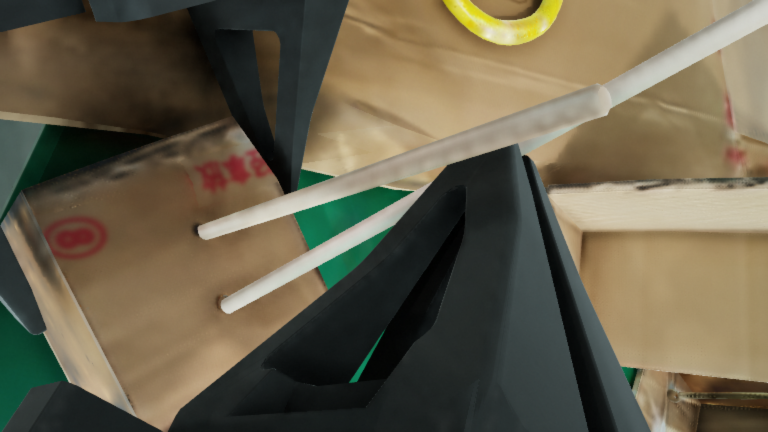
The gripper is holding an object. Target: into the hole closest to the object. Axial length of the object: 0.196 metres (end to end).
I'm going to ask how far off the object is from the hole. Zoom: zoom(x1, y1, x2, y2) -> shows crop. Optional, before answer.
zoom(180, 250, 300, 370)
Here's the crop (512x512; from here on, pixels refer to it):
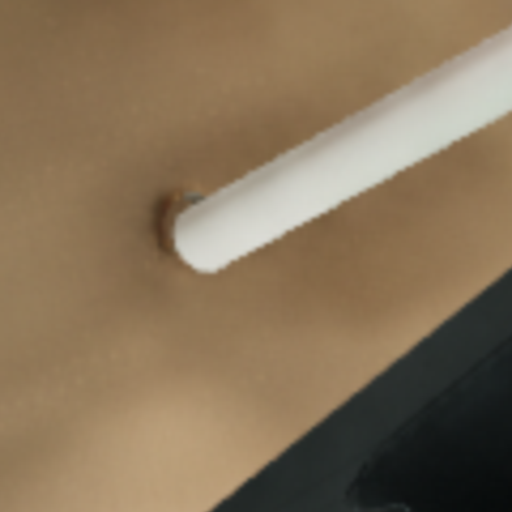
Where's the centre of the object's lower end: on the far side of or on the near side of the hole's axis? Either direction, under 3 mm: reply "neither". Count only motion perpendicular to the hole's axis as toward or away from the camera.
neither
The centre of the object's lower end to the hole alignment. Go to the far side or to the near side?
far side
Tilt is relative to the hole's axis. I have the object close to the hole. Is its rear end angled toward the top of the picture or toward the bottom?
Top
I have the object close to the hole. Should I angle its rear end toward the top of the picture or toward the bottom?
Bottom
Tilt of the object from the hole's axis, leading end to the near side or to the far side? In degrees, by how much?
near side, 15°
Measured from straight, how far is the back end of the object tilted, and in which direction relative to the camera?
15°, away from the camera
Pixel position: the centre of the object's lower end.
(196, 242)
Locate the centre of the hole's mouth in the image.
(193, 225)
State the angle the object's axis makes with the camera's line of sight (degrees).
40°
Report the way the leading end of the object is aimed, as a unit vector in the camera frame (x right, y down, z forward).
[-0.72, 0.40, 0.56]
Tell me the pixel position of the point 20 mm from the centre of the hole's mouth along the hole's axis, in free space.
(312, 213)
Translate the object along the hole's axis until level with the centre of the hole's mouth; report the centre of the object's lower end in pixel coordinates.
(172, 244)
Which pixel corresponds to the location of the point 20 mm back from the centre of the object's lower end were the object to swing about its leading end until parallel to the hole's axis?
(319, 231)
